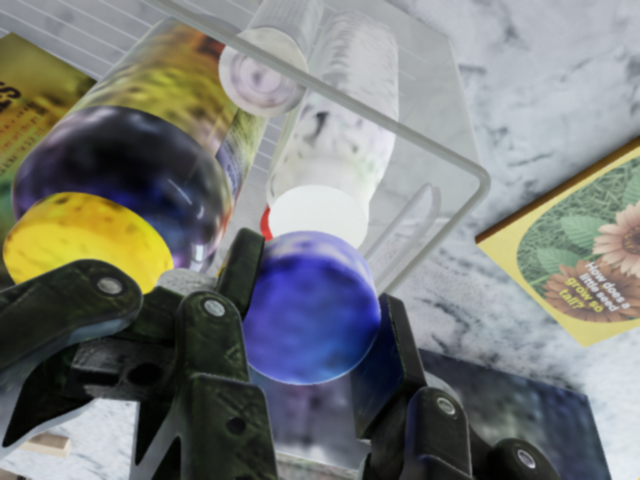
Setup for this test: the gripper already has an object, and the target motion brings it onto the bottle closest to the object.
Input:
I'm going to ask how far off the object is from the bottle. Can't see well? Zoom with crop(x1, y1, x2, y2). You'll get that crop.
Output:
crop(140, 50, 520, 430)
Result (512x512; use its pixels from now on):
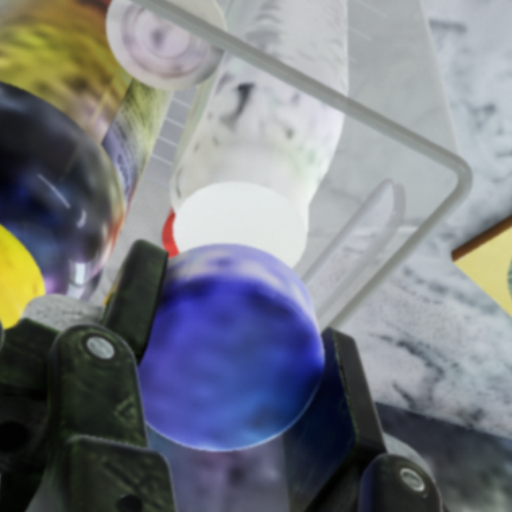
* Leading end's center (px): [222, 327]
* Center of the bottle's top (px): [239, 236]
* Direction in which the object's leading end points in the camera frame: [-0.02, -0.41, 0.91]
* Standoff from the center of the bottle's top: 4.12 cm
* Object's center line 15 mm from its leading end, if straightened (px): [211, 383]
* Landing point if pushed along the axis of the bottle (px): [244, 208]

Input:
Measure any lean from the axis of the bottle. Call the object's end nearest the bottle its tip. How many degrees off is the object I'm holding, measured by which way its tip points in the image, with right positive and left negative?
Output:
-5°

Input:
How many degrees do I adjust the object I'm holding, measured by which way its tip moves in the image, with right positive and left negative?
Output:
5°

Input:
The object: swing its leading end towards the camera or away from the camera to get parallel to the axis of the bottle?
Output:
Towards

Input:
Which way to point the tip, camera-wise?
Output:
Toward the camera.

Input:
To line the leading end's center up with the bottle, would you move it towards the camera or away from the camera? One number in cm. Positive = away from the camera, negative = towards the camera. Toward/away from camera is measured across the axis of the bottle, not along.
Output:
0.96

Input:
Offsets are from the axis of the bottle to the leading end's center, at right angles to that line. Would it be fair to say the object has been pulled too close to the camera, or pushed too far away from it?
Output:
pulled
